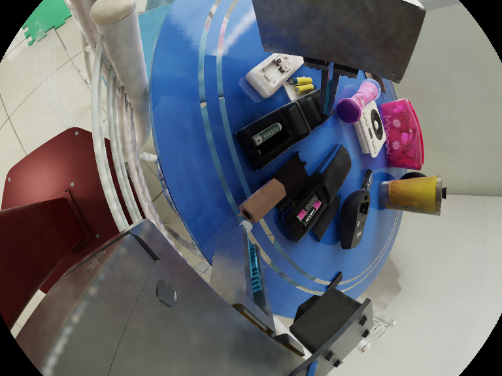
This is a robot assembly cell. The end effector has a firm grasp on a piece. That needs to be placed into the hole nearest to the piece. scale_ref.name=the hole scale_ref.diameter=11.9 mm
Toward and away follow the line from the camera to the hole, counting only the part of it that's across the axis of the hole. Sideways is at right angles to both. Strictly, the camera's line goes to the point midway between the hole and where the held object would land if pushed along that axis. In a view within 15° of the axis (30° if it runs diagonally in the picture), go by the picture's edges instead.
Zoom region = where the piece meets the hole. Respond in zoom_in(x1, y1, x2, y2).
zoom_in(220, 180, 320, 280)
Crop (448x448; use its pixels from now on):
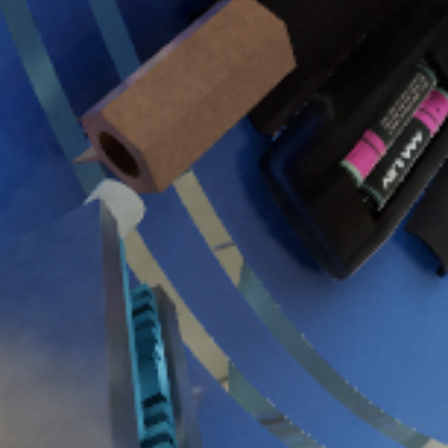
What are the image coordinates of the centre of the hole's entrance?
(118, 155)
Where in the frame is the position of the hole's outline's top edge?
(98, 132)
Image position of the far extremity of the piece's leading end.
(116, 203)
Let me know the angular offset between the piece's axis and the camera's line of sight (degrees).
60
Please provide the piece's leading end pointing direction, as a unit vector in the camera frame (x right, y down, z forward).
[0.52, -0.58, 0.63]
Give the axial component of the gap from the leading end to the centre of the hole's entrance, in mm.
5.9
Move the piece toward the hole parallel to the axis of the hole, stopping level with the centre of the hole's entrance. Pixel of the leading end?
(147, 175)
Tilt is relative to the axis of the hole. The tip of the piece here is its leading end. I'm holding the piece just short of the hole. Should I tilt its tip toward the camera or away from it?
Toward the camera.
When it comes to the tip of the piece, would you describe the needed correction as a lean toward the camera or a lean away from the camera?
Toward
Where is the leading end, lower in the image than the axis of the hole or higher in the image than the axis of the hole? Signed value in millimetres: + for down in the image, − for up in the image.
6.7
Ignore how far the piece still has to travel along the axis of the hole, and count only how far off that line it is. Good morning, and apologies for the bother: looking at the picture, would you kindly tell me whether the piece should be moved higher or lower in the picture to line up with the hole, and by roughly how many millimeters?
Higher, by 6.7 mm
